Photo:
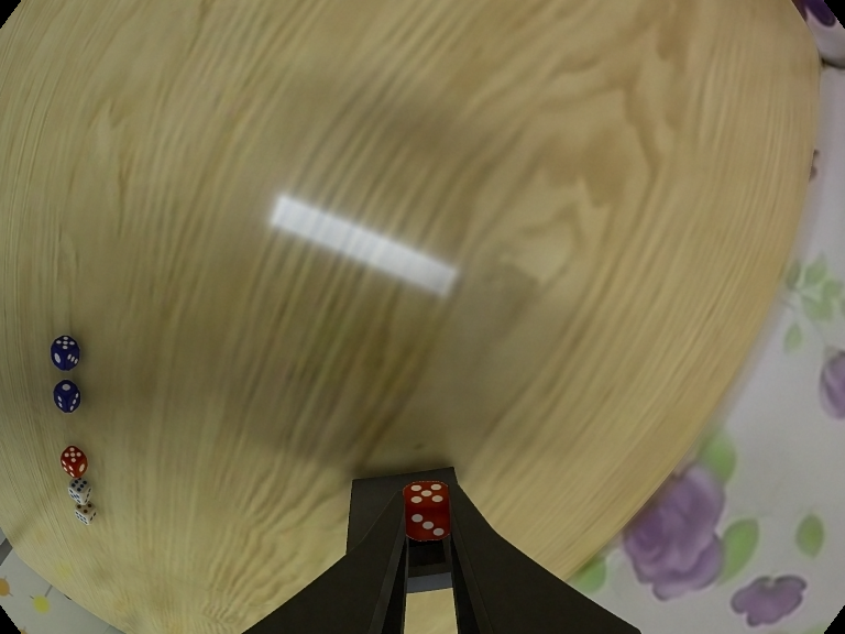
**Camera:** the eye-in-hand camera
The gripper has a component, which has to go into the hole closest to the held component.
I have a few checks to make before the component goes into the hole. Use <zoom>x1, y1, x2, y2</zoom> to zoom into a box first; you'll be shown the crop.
<zoom>380, 460, 530, 610</zoom>
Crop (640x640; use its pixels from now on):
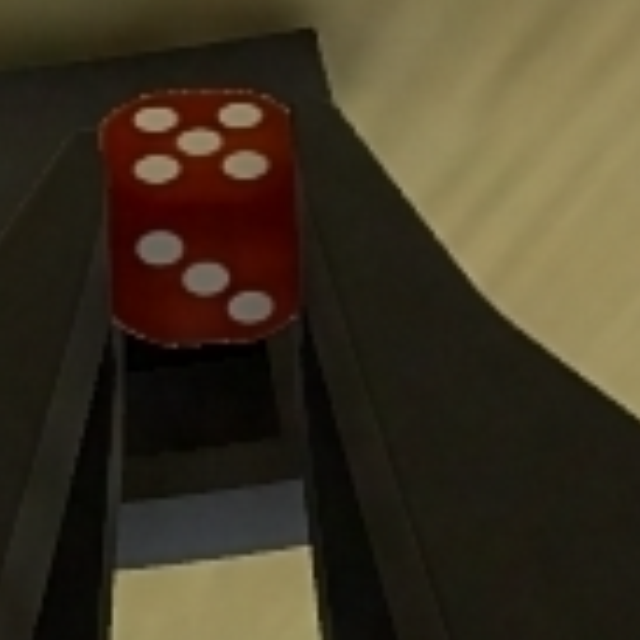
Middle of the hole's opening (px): (183, 379)
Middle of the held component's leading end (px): (204, 285)
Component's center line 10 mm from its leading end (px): (200, 183)
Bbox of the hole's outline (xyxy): [92, 301, 282, 460]
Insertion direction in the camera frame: [0.12, 0.94, 0.32]
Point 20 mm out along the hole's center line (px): (150, 236)
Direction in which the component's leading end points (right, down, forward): [0.03, 0.99, 0.14]
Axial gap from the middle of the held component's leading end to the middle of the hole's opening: 17.2 mm
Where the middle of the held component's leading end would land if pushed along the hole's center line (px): (228, 405)

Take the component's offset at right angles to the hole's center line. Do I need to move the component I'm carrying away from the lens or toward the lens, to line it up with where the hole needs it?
I need to move it away from the lens.

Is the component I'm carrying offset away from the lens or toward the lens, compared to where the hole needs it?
It's offset toward the lens.

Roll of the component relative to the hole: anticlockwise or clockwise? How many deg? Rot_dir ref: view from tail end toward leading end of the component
Clockwise, 3°

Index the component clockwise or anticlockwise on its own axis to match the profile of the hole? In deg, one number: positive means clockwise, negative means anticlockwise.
-3

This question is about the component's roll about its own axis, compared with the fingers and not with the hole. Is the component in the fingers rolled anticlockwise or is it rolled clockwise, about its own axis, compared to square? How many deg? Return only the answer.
Anticlockwise, 2°

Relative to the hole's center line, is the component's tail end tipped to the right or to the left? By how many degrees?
Right, 7°

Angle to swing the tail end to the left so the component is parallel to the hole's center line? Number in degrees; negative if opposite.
7

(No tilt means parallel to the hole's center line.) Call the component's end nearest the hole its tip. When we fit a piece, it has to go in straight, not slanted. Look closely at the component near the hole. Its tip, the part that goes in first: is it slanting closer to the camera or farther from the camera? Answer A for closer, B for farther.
A

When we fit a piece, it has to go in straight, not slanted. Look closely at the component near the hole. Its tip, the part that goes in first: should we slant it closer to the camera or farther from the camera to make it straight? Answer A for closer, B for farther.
B
